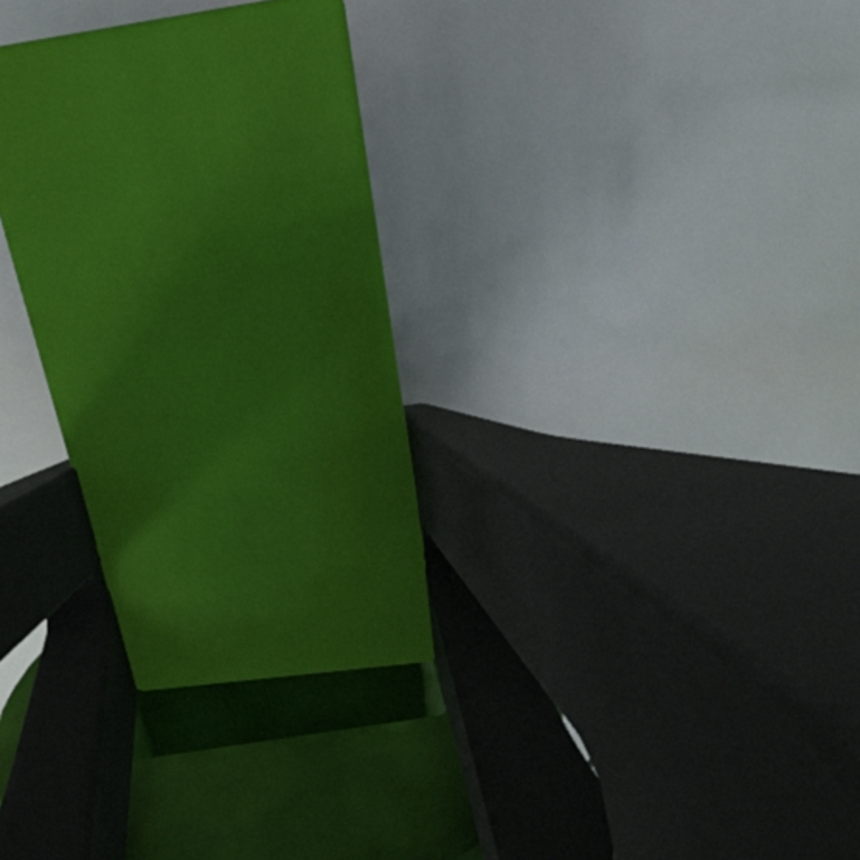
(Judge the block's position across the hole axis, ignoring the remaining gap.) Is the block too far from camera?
No
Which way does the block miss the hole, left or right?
right
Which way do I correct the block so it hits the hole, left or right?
left
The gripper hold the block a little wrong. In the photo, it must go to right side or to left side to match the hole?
Left side
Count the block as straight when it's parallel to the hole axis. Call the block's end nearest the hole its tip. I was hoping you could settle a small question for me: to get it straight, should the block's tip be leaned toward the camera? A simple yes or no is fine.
No
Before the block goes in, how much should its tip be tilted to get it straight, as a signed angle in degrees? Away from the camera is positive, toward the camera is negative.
+5°
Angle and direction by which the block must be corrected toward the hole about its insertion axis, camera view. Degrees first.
3° counterclockwise
